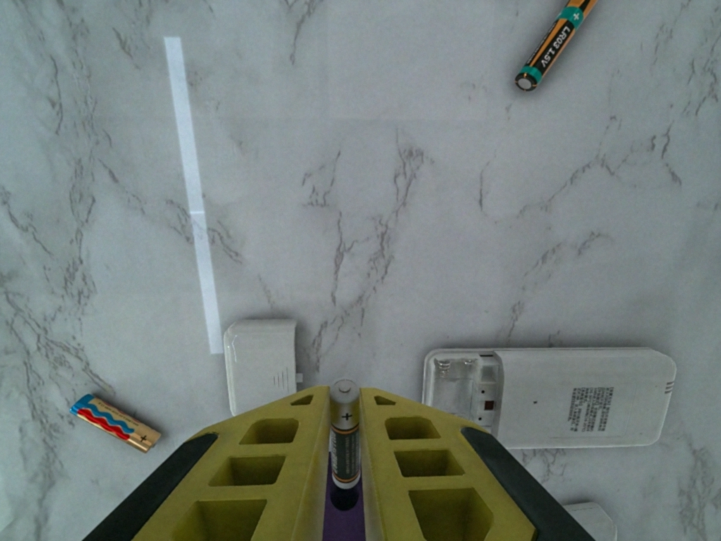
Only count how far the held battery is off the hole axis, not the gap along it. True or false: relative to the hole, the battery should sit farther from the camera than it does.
False

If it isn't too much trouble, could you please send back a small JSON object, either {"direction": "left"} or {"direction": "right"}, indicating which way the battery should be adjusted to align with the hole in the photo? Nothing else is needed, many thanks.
{"direction": "left"}

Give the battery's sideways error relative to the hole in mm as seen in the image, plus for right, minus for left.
+0.8 mm

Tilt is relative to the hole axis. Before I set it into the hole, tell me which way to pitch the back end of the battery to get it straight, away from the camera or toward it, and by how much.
Toward the camera by 8°
